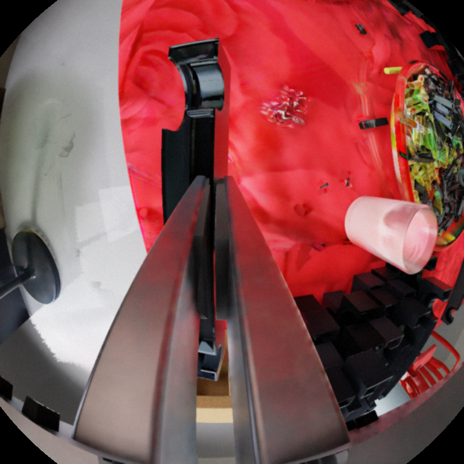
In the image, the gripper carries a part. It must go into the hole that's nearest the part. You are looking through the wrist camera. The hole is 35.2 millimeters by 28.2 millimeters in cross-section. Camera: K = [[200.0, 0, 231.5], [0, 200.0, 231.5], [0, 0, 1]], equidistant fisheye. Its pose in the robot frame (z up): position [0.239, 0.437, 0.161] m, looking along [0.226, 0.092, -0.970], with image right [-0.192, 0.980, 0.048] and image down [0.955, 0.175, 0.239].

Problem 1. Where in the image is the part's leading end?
x=207, y=363
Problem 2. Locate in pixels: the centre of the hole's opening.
x=211, y=378
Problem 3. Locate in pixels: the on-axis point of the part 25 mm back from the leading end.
x=205, y=344
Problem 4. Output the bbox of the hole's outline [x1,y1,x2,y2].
[191, 361, 230, 395]
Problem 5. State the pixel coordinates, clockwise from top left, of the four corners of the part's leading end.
x=198, y=347, x=224, y=352, x=217, y=381, x=187, y=375
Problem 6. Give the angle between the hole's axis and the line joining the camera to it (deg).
34
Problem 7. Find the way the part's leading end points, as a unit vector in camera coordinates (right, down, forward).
[-0.03, 0.95, 0.31]
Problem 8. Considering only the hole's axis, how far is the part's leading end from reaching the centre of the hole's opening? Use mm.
12.0 mm
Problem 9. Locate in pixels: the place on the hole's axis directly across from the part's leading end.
x=210, y=369
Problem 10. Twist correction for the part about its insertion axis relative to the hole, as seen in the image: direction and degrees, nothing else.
counterclockwise 12°
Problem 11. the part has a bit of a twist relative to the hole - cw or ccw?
cw
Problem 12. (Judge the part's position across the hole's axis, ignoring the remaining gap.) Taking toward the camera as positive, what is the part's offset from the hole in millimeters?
-6.7 mm
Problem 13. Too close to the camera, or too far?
Too far.
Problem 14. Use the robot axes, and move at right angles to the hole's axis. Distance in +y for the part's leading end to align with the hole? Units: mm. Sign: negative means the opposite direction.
3.0
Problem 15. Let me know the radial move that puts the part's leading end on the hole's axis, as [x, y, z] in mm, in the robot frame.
[-0.5, 3.0, 6.5]
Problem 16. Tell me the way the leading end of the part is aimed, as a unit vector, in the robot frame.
[0.98, 0.17, -0.08]
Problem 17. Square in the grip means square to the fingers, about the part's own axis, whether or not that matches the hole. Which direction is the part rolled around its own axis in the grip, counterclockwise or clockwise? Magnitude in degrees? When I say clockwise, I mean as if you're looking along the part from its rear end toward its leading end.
13° clockwise
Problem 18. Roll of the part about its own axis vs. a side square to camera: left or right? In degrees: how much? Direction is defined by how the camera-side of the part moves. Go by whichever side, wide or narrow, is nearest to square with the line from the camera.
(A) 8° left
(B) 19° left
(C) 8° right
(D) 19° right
B
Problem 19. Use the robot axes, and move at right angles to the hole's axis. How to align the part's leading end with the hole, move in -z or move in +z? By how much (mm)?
6.5 mm +z
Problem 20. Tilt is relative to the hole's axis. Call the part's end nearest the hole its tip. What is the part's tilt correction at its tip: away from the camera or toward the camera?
The tip needs 4° toward the camera.
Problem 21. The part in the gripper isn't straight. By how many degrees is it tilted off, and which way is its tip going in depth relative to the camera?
4°, tip away from the camera
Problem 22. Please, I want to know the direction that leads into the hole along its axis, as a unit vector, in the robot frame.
[0.99, 0.17, 0.00]
